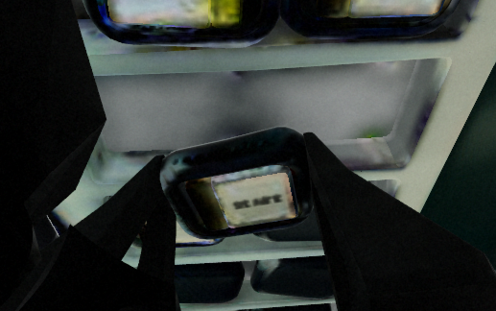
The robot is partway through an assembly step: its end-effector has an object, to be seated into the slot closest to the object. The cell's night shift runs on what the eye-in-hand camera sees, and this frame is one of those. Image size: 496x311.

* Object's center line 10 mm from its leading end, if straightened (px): (238, 195)
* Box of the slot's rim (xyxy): [47, 58, 451, 185]
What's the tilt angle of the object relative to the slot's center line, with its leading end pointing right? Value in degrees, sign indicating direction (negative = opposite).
0
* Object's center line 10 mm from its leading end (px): (238, 195)
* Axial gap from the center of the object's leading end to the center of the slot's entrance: 0.0059 m
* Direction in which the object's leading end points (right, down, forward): [-0.05, -0.71, 0.71]
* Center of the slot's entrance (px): (252, 129)
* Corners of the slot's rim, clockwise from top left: (47, 78), (451, 58), (408, 167), (97, 185)
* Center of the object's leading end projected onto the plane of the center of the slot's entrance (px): (237, 159)
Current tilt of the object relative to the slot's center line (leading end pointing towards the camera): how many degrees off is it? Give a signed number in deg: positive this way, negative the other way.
-2
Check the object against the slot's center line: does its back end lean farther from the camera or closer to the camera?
Closer
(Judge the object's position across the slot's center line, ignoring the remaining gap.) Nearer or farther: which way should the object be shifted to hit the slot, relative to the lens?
Nearer
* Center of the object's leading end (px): (237, 172)
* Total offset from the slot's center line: 0.0159 m
